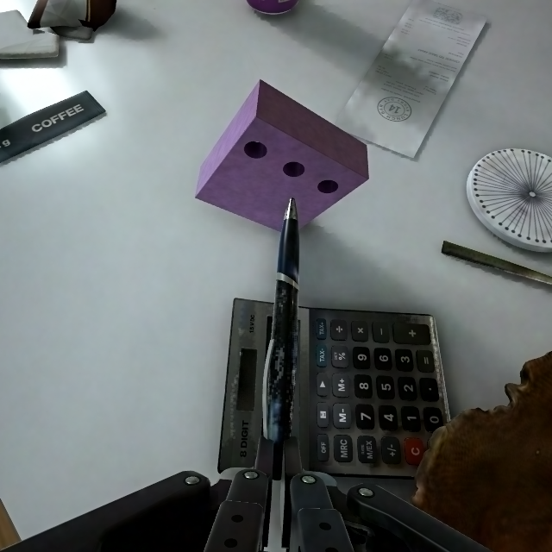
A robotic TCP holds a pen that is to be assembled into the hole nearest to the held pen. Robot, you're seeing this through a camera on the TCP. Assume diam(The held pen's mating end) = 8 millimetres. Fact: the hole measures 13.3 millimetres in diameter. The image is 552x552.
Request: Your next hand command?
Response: Swing the pen's rear end 5° toward the viewer, pivoting on its leading end. Shift the pen 6.2 mm away from the viewer. Then guide it straight in.
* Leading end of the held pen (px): (292, 199)
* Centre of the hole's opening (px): (293, 169)
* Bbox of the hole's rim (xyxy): [282, 161, 304, 176]
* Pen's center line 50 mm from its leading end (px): (287, 283)
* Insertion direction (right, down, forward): [0.06, -0.90, 0.42]
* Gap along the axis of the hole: 27.0 mm
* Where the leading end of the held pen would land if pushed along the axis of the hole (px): (293, 162)
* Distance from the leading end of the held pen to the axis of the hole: 6.2 mm
